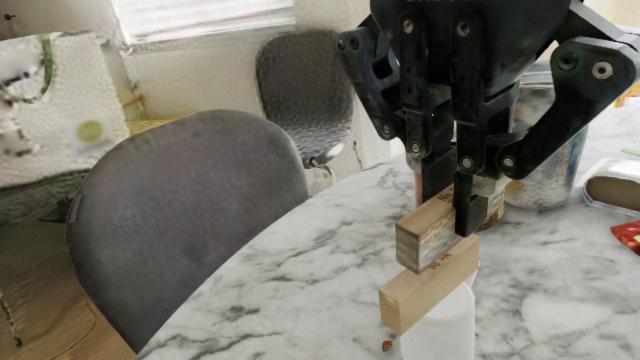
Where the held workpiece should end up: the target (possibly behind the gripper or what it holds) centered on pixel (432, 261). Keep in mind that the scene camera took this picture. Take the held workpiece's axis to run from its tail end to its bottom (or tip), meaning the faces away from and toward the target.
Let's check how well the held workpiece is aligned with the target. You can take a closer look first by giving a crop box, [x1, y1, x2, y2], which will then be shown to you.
[300, 110, 550, 360]
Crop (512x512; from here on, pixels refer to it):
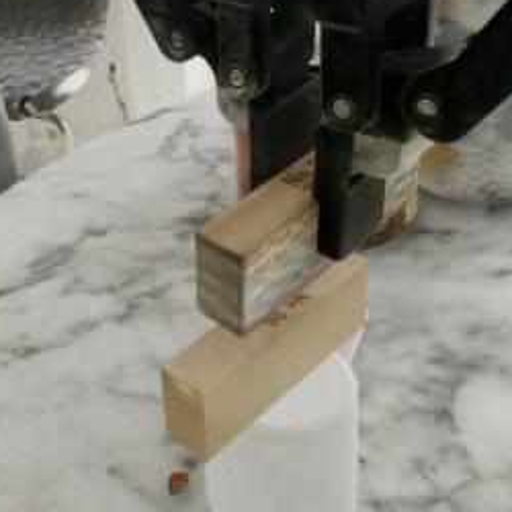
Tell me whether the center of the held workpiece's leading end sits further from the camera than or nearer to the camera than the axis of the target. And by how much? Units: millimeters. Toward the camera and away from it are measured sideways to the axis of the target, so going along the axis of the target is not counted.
Nearer, 2.3 mm
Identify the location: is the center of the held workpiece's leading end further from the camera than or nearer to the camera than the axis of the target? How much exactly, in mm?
Nearer, 2.3 mm
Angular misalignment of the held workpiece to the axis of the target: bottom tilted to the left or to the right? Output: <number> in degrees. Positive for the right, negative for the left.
-2.9
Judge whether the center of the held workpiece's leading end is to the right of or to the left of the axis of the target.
Right
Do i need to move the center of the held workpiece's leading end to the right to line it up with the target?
No
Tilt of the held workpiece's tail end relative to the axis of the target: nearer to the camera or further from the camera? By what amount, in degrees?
Nearer, 3.6 deg
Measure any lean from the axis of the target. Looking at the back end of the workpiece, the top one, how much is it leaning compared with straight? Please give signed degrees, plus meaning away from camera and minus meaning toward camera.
-3.6°
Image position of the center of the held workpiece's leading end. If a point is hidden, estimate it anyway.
(311, 251)
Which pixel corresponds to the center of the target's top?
(270, 310)
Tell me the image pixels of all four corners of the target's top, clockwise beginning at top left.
(156, 367), (327, 240), (372, 259), (200, 396)
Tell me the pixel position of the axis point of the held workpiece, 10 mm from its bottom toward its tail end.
(313, 221)
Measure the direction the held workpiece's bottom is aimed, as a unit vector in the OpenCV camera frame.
[0.11, 0.85, 0.51]
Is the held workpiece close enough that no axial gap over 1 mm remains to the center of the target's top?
No
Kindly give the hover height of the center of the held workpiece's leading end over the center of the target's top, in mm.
21.7 mm
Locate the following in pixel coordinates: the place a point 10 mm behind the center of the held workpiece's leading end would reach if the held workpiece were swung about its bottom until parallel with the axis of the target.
(311, 219)
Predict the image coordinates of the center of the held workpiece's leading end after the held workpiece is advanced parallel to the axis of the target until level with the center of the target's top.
(311, 317)
